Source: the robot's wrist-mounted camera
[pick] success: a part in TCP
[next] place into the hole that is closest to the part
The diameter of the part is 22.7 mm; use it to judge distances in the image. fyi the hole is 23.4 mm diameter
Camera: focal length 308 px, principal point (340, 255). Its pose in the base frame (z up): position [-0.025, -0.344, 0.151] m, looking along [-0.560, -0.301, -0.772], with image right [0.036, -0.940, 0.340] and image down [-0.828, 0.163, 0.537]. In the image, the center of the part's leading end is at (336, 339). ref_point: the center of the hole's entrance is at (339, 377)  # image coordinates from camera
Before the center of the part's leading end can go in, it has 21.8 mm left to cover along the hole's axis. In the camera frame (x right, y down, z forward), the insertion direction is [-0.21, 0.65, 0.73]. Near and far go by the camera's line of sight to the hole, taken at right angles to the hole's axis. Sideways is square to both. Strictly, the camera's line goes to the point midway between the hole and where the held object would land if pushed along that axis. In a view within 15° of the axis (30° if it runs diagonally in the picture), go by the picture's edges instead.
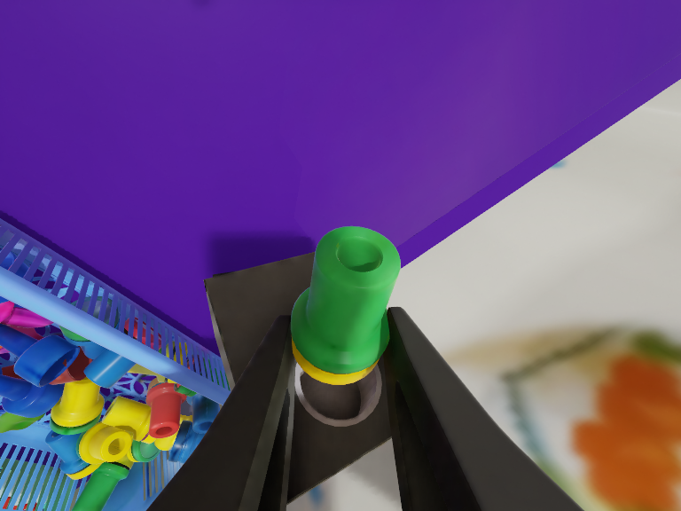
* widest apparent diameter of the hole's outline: 81 px
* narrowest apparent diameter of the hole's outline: 75 px
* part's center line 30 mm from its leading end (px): (357, 258)
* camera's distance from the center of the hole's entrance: 9.9 cm
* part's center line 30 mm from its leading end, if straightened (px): (369, 263)
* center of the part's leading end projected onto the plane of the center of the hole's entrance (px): (322, 372)
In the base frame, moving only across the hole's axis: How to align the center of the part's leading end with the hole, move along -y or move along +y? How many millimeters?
-y, 5 mm
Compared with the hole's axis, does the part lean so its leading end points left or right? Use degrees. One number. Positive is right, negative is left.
4
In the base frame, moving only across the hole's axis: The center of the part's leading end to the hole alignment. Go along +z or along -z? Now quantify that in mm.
+z, 2 mm
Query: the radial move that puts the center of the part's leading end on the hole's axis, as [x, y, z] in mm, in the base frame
[-1.1, -4.6, 2.4]
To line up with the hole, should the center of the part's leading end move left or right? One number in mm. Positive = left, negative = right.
-5
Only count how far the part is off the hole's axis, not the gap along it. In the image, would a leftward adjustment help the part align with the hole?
No
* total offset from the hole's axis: 5 mm
